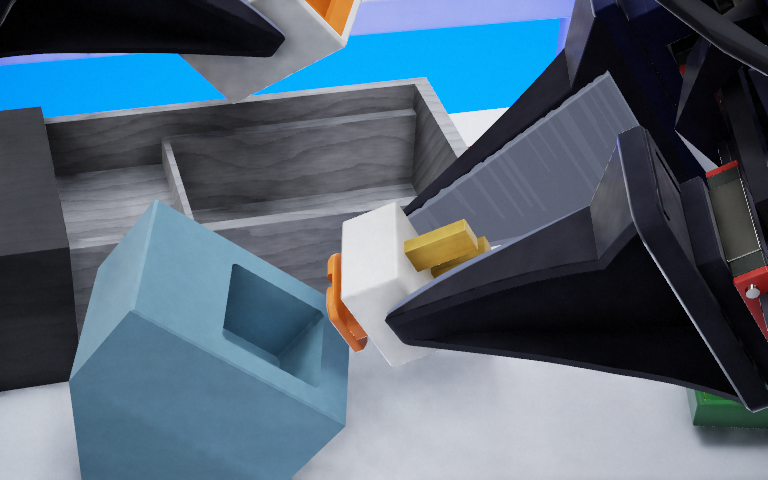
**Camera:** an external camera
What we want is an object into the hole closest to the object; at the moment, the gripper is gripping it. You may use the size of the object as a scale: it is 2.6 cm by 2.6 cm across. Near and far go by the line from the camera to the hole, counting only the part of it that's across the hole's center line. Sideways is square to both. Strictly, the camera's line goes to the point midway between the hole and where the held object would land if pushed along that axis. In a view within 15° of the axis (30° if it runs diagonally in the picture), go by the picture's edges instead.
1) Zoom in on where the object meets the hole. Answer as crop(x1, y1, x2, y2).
crop(160, 50, 590, 480)
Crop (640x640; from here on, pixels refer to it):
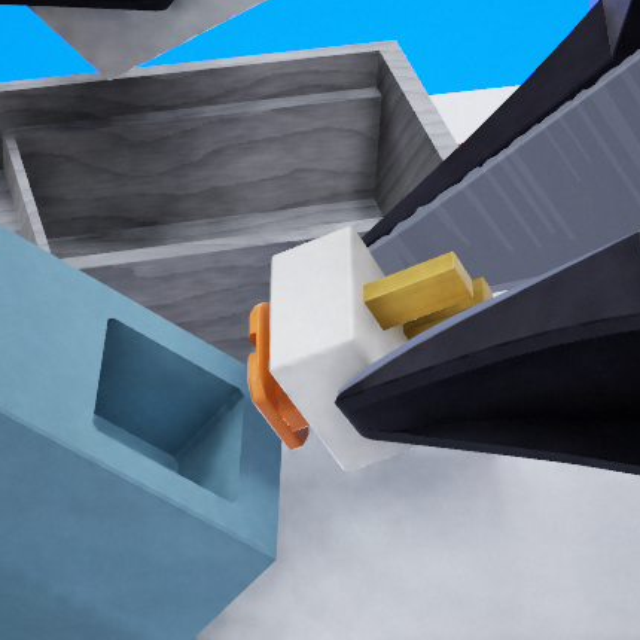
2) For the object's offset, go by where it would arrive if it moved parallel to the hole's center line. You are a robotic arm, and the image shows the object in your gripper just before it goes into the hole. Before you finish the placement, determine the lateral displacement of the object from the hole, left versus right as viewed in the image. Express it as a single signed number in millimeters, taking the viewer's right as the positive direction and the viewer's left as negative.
+7.9 mm
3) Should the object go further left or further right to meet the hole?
left
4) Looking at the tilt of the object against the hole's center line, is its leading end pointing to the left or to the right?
left
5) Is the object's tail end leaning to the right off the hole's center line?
yes
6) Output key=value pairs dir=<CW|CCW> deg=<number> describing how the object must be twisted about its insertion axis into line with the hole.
dir=CW deg=4
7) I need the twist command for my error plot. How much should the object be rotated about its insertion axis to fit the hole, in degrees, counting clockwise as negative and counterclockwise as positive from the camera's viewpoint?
-4°
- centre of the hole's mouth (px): (171, 408)
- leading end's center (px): (270, 378)
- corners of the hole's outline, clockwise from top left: (108, 314), (244, 391), (236, 505), (91, 427)
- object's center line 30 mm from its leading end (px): (445, 313)
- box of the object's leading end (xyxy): [244, 297, 294, 460]
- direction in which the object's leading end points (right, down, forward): [-0.89, 0.34, 0.30]
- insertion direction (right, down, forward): [-0.60, 0.62, 0.50]
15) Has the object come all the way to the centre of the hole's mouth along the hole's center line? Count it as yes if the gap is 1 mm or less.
no
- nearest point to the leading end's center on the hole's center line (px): (226, 351)
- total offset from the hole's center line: 8.5 mm
